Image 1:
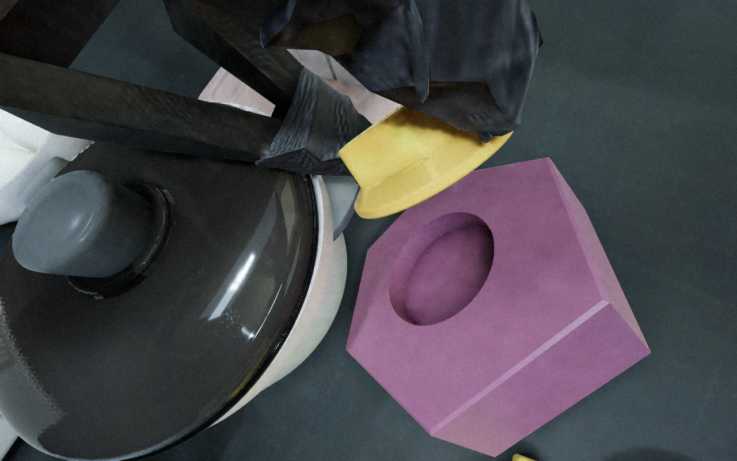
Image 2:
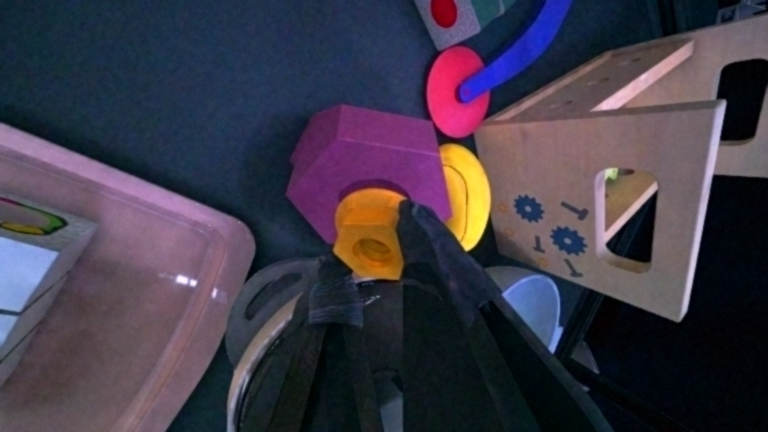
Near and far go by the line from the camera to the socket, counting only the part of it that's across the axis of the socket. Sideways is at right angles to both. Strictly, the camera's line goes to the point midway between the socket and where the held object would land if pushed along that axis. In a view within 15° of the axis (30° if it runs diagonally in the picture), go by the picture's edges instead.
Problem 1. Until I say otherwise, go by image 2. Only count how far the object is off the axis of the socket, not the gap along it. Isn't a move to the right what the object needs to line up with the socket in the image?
No
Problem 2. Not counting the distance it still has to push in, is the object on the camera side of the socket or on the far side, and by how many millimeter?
On the camera side, 19 mm.
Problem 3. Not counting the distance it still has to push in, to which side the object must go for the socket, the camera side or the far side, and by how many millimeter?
To the far side, 19 mm.
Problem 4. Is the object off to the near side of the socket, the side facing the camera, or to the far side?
near
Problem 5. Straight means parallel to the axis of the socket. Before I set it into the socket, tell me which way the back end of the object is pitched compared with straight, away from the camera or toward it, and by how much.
Toward the camera by 10°
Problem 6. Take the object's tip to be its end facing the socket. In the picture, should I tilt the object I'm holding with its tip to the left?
Yes
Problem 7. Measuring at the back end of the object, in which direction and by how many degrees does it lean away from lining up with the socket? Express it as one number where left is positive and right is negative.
+15°
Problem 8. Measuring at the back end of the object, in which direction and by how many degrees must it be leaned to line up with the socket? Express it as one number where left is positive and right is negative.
-15°
